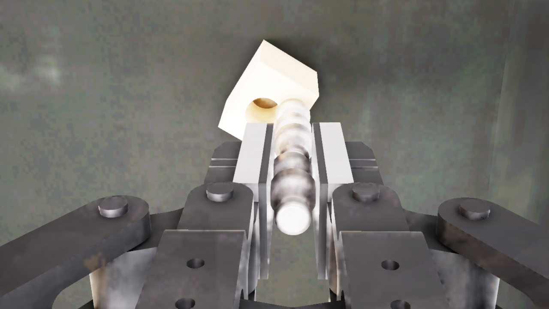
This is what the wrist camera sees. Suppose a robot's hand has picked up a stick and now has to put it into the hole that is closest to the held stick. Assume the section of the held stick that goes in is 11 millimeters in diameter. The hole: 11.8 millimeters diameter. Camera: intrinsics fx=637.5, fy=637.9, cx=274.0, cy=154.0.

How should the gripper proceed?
Swing the stick's tail end 4 deg away from the viewer, pivoting on its leading end. Shift the stick 9.5 mm to the left and 1.2 mm away from the viewer. Then slide it straight in.
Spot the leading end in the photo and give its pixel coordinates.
(293, 114)
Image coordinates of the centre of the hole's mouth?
(263, 115)
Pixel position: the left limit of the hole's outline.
(245, 113)
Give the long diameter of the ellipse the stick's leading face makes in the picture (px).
34 px
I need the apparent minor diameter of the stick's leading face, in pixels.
33 px
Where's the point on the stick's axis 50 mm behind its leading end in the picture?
(292, 170)
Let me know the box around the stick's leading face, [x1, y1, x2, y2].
[275, 97, 310, 130]
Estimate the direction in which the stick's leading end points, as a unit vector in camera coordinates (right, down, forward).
[0.03, -0.33, 0.94]
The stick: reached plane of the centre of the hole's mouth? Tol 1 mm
Yes
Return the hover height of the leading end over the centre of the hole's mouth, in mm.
0.4 mm
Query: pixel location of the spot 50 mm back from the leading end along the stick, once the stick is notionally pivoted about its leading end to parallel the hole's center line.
(291, 183)
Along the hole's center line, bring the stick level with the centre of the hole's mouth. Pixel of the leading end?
(293, 113)
